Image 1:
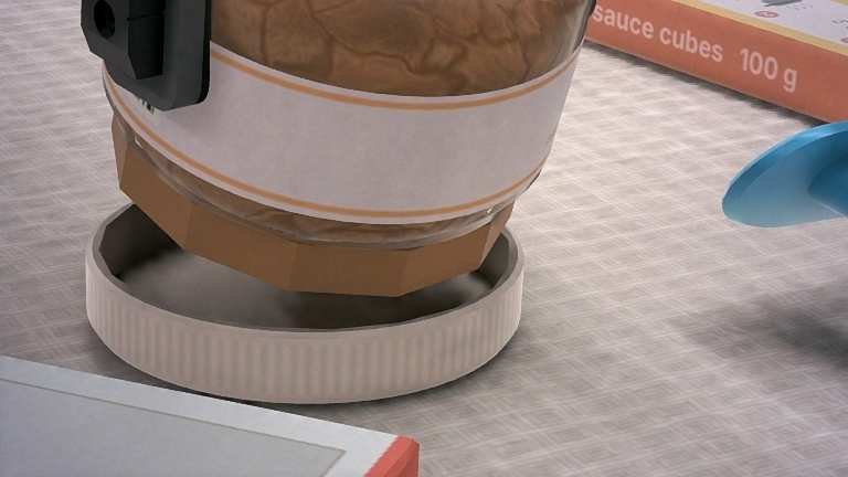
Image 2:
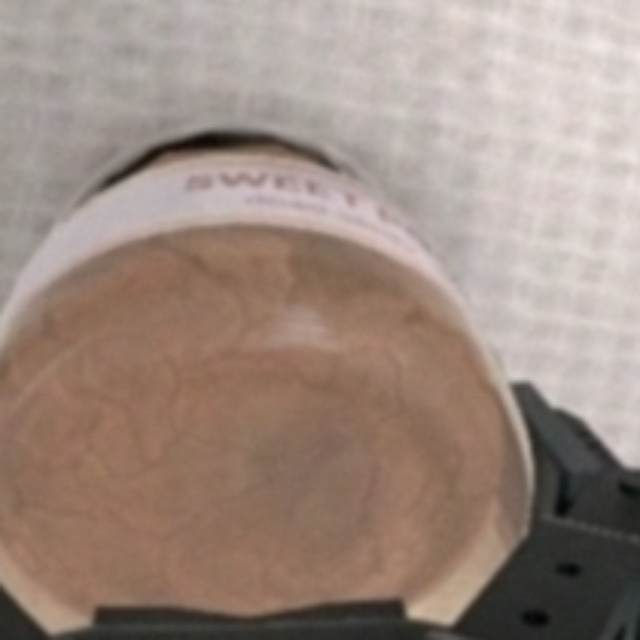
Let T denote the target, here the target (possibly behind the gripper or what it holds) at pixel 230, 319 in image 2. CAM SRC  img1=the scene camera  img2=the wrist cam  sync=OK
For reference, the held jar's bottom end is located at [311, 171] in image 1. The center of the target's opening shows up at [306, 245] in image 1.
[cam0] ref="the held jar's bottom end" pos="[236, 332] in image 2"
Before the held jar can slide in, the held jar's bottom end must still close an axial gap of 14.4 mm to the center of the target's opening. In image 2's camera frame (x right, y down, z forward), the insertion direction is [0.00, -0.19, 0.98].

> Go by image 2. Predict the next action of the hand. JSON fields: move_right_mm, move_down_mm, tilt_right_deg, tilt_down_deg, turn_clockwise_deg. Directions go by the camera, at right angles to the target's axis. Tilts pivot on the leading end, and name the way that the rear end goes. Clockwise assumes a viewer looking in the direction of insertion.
{"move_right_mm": -1.1, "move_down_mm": 0.4, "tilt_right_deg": 0, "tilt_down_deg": -16, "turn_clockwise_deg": 0}
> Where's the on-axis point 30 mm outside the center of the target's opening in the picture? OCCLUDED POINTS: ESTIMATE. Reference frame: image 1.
[310, 94]
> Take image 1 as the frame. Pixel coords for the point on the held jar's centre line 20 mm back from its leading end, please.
[332, 82]
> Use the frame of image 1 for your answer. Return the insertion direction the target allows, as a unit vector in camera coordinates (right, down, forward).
[-0.04, 0.93, 0.37]
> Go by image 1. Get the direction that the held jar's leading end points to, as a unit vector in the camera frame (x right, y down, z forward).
[-0.21, 0.80, 0.56]
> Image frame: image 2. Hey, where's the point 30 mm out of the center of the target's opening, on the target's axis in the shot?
[231, 355]
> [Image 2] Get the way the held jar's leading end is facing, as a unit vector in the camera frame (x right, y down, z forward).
[0.00, -0.46, 0.89]
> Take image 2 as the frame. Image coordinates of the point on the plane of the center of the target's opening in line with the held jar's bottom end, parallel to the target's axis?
[236, 317]
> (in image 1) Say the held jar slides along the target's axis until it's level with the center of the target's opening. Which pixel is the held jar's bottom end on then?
[310, 243]
